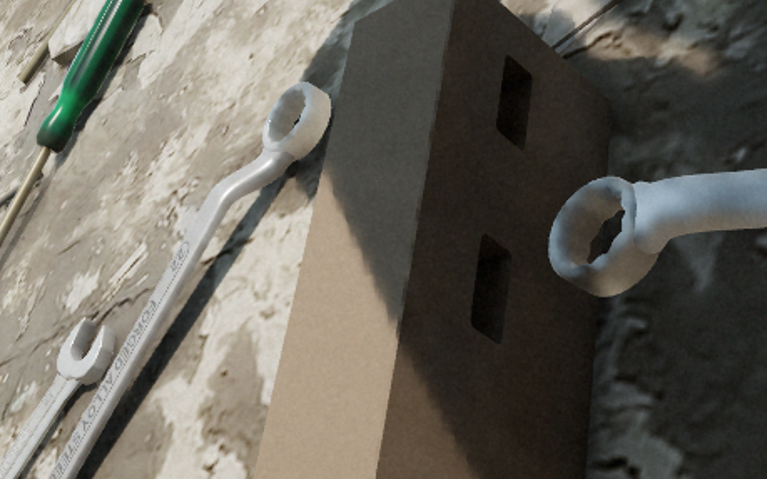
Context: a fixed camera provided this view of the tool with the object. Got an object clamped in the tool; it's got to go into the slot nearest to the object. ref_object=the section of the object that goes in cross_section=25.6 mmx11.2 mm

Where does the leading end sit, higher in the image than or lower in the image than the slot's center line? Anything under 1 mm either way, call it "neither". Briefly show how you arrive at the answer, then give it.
Leading end at (561,256), slot at (491,288)
Gap along the axis ≈ 20.9 mm
Pushed straight in, it lands at (490,277)
Its miss has a component of 10.0 px up in the image
Scale that way ≈ 4.13 px/mm
Offset = 10.0 / 4.13 = 2.4 mm
Answer: higher
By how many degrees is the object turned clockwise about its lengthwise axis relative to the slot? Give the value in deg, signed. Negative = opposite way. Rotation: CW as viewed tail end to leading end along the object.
-2
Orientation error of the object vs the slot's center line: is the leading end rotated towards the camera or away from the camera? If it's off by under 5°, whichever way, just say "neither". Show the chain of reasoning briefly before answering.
Leading end at (561,256)
30 mm back along its center line: (669,207)
If it were straight, that would be at (679,221)
The difference has a component of 3.4 px towards the camera
At about 2.26 px/mm, that's 3.4 / 2.26 = 1.5 mm
Its tail end leans asin(1.5 / 30) = 3° that way, so its leading end points away from the camera
Answer: neither
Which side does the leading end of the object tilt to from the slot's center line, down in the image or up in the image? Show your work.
Leading end at (561,256)
30 mm back along its center line: (669,207)
If it were straight, that would be at (679,221)
The difference has a component of 16.2 px up in the image
At about 4.71 px/mm, that's 16.2 / 4.71 = 3.4 mm
Its tail end leans asin(3.4 / 30) = 7° that way, so its leading end points down in the image
Answer: down
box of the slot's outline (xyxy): [469, 230, 512, 346]
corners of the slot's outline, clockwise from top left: (481,230), (512,253), (501,346), (469,324)
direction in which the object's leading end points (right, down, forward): [-0.56, 0.38, 0.73]
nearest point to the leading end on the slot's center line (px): (563,267)
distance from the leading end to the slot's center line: 2.6 mm
